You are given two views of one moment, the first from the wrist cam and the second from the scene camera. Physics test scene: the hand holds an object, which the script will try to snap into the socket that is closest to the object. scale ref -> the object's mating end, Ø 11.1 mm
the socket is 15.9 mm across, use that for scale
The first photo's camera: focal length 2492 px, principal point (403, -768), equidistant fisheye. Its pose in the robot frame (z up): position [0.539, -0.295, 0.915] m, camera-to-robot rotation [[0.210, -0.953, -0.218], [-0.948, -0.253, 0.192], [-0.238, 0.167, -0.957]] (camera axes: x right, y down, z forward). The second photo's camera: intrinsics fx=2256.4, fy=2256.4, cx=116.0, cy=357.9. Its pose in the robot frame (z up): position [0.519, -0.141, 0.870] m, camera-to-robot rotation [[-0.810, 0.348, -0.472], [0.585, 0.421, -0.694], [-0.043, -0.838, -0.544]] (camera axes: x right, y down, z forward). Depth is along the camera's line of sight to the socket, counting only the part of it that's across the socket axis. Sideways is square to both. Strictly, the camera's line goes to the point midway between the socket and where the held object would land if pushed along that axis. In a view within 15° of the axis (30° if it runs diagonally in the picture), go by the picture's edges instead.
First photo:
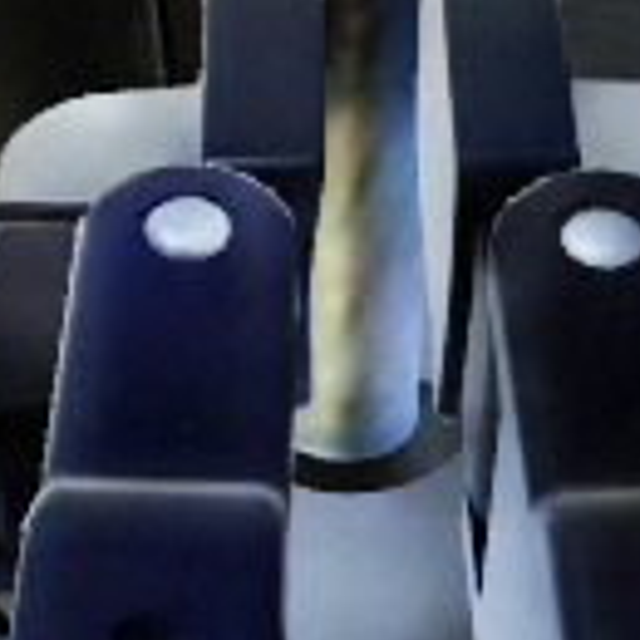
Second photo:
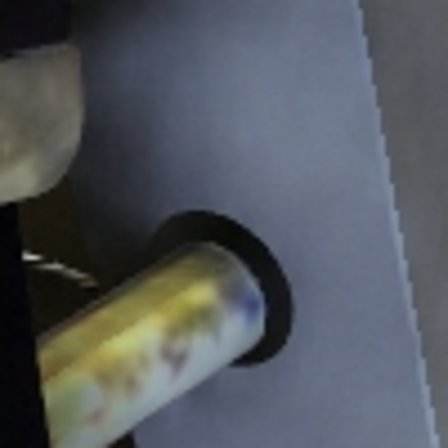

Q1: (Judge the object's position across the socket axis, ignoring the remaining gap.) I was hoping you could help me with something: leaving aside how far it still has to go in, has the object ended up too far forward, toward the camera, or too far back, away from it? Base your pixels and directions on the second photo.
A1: forward

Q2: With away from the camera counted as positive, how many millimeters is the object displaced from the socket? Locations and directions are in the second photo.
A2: -1.6 mm

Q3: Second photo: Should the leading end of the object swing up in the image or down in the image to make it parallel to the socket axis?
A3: up

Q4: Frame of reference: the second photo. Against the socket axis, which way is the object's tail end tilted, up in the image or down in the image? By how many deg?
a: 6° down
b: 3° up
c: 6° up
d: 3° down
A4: c

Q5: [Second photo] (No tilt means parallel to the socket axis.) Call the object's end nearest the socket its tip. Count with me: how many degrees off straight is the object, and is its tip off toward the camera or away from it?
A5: 8 degrees, toward the camera.

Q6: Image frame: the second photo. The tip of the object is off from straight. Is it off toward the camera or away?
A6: toward
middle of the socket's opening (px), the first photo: (366, 433)
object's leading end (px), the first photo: (343, 427)
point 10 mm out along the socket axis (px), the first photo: (348, 328)
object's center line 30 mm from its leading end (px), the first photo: (356, 92)
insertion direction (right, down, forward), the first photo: [0.13, 0.98, 0.14]
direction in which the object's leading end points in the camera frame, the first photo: [-0.04, 0.99, 0.14]
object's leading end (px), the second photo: (225, 291)
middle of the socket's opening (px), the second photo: (218, 289)
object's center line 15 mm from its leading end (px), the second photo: (111, 366)
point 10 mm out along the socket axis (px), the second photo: (158, 340)
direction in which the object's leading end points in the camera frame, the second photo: [0.69, -0.45, 0.57]
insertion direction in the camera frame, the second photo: [0.56, -0.47, 0.68]
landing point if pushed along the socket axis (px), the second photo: (231, 286)
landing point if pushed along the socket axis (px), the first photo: (345, 438)
